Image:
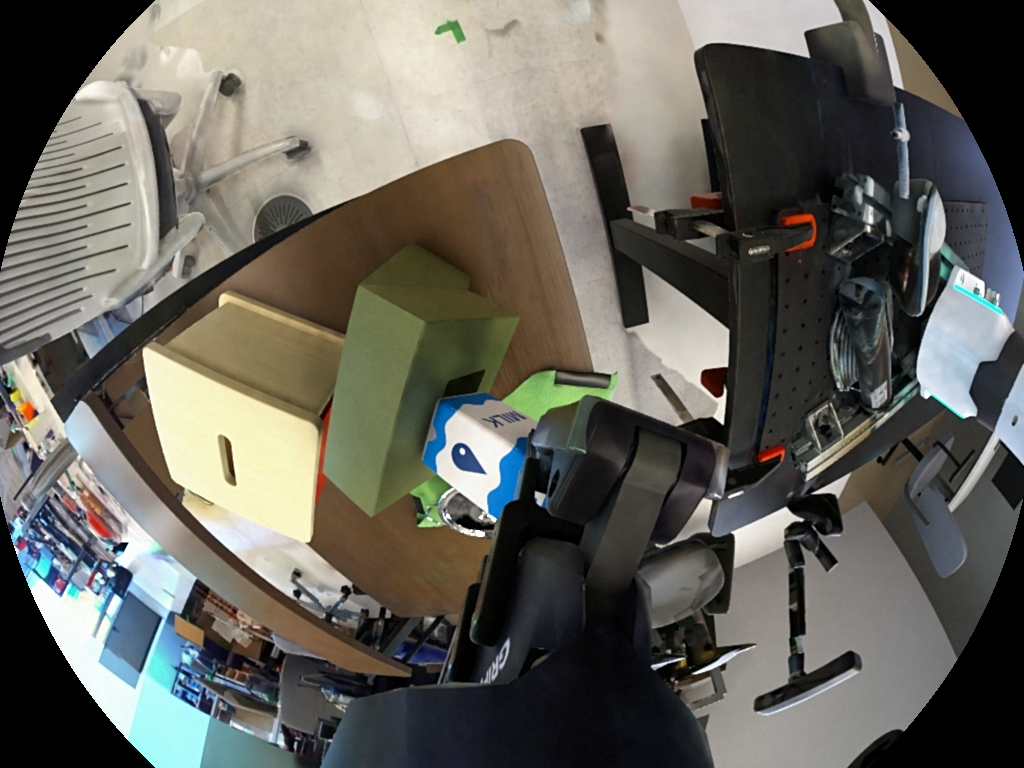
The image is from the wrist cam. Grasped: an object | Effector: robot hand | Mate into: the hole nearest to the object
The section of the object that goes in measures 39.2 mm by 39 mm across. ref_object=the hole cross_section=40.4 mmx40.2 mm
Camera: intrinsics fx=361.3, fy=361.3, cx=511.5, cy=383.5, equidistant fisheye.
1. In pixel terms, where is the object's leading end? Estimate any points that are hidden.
(451, 424)

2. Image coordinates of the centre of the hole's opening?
(457, 405)

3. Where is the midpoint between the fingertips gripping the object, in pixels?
(535, 476)

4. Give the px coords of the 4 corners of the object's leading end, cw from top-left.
(434, 397), (481, 390), (464, 446), (419, 461)

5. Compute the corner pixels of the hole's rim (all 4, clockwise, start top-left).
(447, 380), (486, 368), (464, 424), (425, 445)

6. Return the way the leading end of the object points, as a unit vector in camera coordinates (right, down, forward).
[-0.78, -0.41, 0.47]

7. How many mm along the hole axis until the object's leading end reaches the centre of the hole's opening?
4.5 mm

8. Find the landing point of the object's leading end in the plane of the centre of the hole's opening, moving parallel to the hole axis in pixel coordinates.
(444, 420)

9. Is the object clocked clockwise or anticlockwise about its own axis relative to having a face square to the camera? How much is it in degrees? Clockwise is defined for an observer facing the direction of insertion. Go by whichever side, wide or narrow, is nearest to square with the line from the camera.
31.0° anticlockwise

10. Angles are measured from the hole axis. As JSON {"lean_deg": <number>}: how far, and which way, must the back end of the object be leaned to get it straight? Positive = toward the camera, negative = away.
{"lean_deg": -11.8}

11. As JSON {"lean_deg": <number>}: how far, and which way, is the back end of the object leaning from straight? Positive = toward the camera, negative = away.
{"lean_deg": 11.8}

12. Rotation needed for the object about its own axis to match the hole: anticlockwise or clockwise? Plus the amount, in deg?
2.0° anticlockwise

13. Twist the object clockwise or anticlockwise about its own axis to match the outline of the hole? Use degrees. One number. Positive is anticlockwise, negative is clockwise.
+2.0
